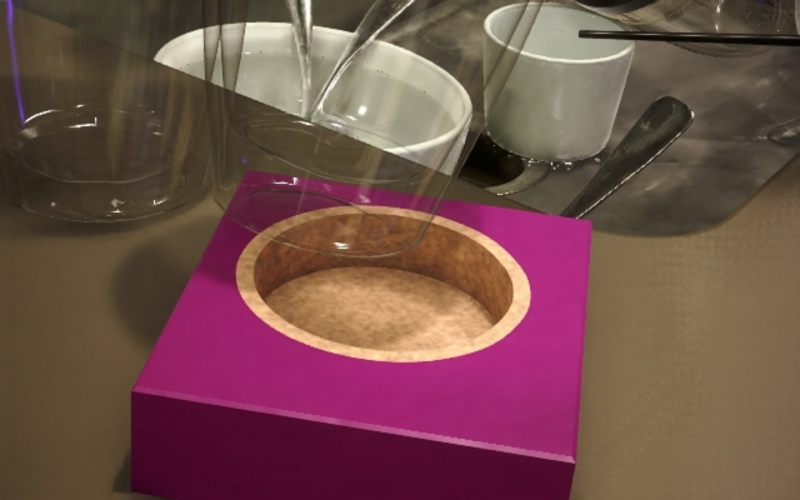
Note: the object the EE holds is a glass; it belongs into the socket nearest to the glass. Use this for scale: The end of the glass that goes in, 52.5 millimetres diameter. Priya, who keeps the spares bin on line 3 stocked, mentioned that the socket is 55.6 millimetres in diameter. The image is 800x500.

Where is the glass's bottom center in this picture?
[314, 220]

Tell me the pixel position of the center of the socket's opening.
[383, 277]

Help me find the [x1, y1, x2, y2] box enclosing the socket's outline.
[253, 213, 513, 351]

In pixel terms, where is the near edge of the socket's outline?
[380, 351]

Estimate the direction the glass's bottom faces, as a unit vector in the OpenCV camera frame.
[-0.24, 0.91, 0.34]

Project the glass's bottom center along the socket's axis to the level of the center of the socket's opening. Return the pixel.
[313, 243]

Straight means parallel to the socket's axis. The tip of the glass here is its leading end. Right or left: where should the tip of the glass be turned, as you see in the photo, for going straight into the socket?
right

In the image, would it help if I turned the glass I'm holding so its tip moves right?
Yes

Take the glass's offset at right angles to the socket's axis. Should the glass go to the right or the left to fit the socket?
It should go to the right.

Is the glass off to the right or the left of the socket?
It's off to the left.

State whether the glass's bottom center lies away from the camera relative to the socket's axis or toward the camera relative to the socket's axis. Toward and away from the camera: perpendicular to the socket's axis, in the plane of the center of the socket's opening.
Away

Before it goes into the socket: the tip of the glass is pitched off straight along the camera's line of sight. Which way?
Toward the lens

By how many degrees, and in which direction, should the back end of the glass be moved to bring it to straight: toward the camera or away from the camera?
10.0°, toward the camera

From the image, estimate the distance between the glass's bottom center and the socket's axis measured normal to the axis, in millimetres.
19.8 mm

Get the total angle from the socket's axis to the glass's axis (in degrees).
13.1°
